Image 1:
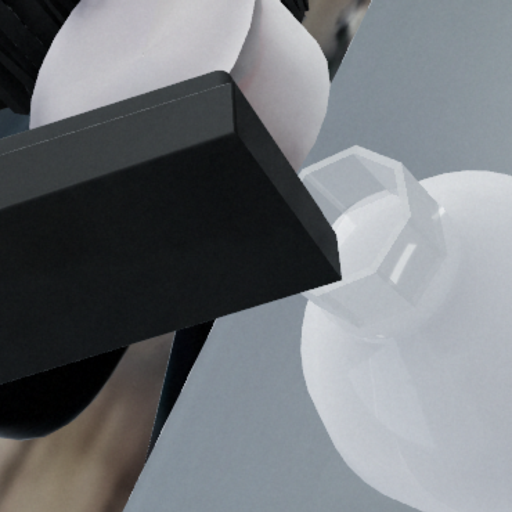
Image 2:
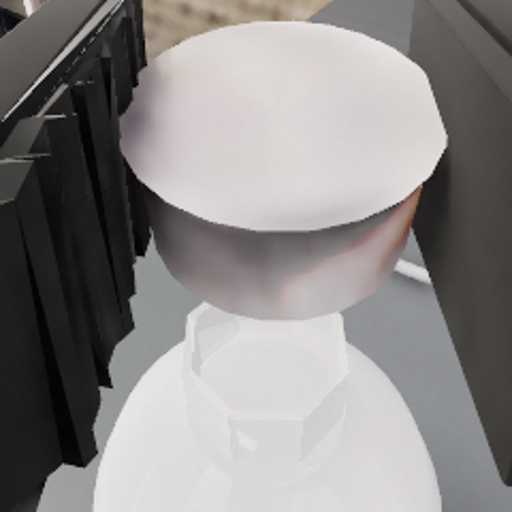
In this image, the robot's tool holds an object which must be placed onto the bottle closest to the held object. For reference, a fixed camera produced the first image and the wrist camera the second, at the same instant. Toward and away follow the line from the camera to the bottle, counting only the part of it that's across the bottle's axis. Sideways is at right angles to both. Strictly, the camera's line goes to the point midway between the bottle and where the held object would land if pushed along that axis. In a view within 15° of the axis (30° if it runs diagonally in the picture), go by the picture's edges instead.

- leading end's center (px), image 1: [229, 126]
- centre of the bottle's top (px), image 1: [337, 218]
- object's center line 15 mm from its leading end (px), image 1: [146, 57]
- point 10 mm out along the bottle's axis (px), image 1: [302, 186]
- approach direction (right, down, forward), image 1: [0.42, 0.37, 0.83]
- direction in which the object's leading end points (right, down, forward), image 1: [0.46, 0.36, 0.81]
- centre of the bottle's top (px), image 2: [264, 342]
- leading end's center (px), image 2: [278, 210]
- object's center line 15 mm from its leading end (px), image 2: [279, 117]
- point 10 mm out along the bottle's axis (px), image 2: [264, 302]
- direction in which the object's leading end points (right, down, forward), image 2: [0.04, 0.73, 0.68]
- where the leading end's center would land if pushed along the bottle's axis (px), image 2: [276, 340]
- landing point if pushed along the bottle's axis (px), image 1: [340, 227]

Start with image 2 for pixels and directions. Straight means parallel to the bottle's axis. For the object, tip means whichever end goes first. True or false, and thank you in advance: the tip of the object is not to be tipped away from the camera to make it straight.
True

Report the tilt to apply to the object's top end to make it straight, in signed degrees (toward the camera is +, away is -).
-3°

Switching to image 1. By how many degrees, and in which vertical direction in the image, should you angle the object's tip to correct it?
2° down

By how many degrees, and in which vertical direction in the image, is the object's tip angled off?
2° up
